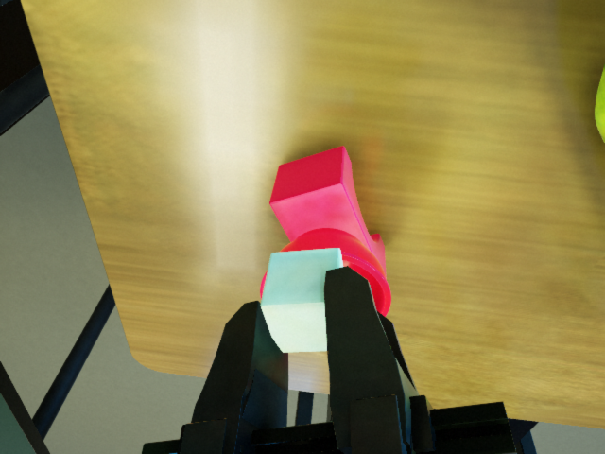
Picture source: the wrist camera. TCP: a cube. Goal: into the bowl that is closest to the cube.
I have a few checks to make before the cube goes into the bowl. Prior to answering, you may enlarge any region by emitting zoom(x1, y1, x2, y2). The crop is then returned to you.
zoom(180, 140, 420, 380)
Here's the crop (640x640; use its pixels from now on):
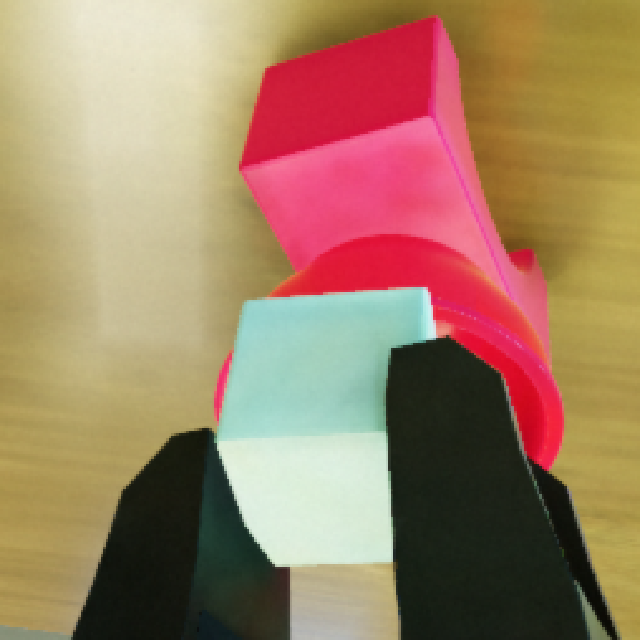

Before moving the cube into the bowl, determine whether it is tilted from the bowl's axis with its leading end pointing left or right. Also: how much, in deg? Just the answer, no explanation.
1° left

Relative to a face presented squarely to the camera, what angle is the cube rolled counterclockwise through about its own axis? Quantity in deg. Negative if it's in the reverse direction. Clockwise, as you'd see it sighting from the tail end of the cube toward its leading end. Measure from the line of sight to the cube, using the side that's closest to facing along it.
+14

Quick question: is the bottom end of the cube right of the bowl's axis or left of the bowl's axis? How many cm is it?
0.6 cm left

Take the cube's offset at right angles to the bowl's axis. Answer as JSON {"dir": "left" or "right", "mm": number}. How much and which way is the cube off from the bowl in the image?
{"dir": "left", "mm": 6}

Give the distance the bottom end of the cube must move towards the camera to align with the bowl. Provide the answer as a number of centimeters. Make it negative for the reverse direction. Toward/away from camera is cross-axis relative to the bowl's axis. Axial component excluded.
-1.3

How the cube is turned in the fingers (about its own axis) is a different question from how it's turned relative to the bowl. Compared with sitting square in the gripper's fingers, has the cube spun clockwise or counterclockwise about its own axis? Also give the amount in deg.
12° clockwise
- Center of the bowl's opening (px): [386, 426]
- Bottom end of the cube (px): [350, 357]
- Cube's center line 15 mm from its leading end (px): [341, 448]
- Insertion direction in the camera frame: [0.10, -0.65, 0.76]
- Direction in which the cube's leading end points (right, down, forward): [0.09, -0.64, 0.76]

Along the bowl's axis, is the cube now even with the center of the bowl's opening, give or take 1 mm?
Yes
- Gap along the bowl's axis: 0.1 cm
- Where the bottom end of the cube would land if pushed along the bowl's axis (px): [350, 352]
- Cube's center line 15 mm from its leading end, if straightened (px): [339, 449]
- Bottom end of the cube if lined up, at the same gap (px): [386, 431]
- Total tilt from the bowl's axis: 1°
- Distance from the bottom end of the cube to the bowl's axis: 1.5 cm
